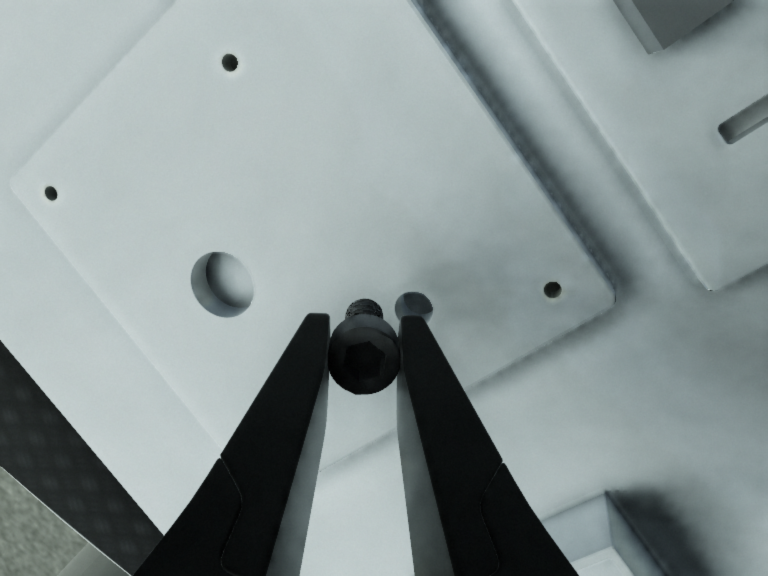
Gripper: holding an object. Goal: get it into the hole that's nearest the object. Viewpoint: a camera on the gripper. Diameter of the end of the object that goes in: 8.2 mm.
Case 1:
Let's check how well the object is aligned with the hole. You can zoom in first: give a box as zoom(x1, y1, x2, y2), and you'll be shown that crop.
zoom(270, 210, 460, 400)
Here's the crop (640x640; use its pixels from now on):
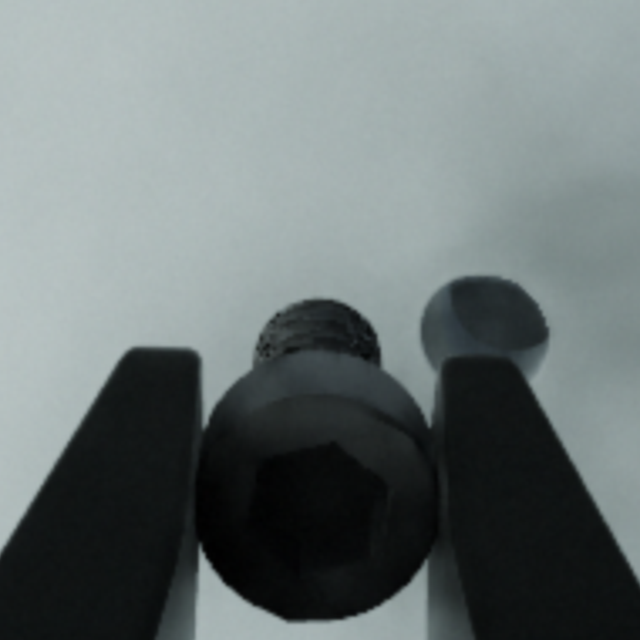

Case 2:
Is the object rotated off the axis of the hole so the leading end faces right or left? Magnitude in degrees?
15° left

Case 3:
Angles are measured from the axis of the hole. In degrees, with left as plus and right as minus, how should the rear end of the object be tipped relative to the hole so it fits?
+15°

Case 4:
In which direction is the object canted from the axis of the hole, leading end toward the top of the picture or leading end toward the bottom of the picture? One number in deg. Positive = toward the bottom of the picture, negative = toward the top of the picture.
4

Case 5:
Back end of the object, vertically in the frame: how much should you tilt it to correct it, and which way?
4°, down

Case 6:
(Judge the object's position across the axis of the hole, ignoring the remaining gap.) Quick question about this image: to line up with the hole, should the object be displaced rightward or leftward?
It should be displaced rightward.

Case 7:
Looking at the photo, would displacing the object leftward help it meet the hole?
No

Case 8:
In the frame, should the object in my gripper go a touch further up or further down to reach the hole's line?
down

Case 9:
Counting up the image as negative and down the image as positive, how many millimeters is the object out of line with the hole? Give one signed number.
-2.0 mm
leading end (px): (317, 357)
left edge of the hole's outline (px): (421, 331)
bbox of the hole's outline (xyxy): [422, 275, 546, 395]
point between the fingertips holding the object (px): (315, 408)
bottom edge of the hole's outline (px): (483, 396)
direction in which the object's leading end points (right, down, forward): [-0.03, -0.24, 0.97]
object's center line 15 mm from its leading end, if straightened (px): (249, 445)
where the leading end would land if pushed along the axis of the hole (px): (362, 299)
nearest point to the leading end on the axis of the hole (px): (449, 397)
